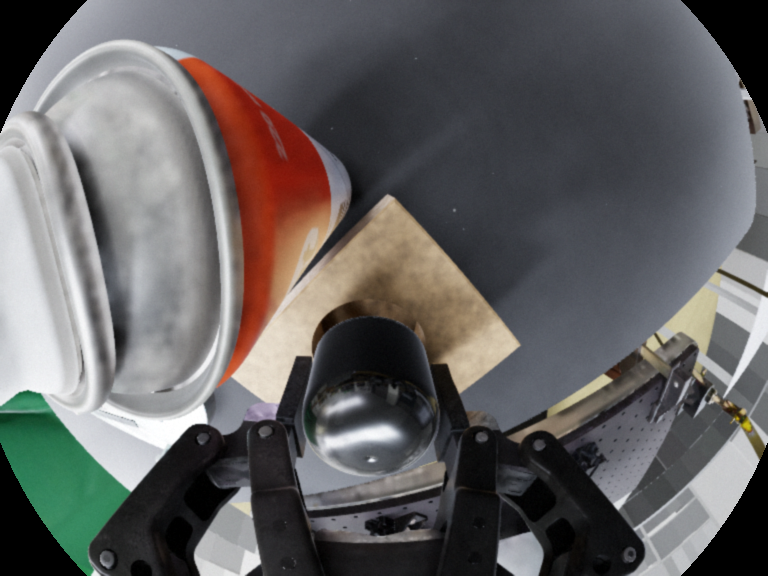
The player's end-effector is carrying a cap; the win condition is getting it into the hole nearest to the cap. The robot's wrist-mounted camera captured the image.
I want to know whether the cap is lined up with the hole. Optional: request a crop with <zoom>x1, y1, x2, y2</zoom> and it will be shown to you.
<zoom>250, 240, 490, 480</zoom>
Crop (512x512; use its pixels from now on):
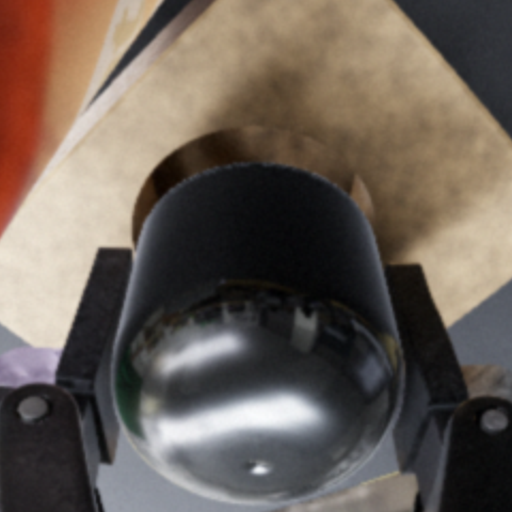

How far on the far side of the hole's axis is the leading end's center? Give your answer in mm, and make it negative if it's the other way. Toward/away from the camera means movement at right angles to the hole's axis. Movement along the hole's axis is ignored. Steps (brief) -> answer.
Leading end at (257, 267), hole at (253, 239)
Gap along the axis ≈ 5.3 mm
Pushed straight in, it lands at (257, 253)
Its miss has a component of 14.1 px further from the camera
Scale that way ≈ 3.62 px/mm
Offset = 14.1 / 3.62 = 3.9 mm
Final answer: 3.9

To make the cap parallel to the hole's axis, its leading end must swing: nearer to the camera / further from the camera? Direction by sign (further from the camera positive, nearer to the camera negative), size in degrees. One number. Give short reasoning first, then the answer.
If it were straight, the cap would be seen about 36° from end-on
It's seen about 38° from end-on
Its rear end leans 38 - 36 = 2° further from the camera, so its leading end points nearer to the camera
Final answer: 2

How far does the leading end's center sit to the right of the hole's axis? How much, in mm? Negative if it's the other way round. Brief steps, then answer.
Leading end at (257, 267), hole at (253, 239)
Gap along the axis ≈ 5.3 mm
Pushed straight in, it lands at (257, 253)
Its miss has a component of 3.2 px to the right
Scale that way ≈ 4.43 px/mm
Offset = 3.2 / 4.43 = 0.7 mm
Final answer: 0.7

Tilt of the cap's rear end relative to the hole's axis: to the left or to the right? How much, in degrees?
Left, 1°

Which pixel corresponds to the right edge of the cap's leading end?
(376, 265)

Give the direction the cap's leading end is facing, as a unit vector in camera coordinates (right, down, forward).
[-0.04, -0.38, 0.92]

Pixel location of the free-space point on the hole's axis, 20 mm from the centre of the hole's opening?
(254, 295)

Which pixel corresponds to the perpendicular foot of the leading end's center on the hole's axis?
(253, 253)

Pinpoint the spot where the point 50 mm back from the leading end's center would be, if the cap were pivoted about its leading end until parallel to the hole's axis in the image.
(261, 451)

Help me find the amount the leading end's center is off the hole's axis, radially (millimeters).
4.0 mm
